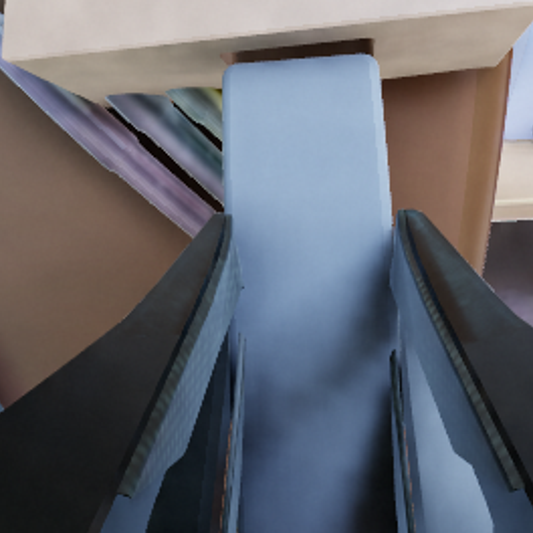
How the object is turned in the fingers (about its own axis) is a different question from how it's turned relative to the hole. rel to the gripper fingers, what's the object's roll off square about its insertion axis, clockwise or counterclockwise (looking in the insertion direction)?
counterclockwise
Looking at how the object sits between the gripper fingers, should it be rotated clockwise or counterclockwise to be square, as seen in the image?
Clockwise
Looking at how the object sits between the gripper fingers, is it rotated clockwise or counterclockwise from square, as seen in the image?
Counterclockwise
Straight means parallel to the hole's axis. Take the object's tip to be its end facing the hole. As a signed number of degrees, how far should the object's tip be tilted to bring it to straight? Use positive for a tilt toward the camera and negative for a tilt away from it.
+6°
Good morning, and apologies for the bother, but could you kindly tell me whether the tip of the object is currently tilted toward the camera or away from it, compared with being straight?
Away
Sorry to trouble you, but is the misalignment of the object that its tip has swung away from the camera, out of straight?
Yes
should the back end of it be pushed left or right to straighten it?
right
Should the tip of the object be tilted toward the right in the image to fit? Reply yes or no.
no
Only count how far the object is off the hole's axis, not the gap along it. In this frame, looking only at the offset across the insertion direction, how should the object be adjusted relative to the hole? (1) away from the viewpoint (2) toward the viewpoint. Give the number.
1
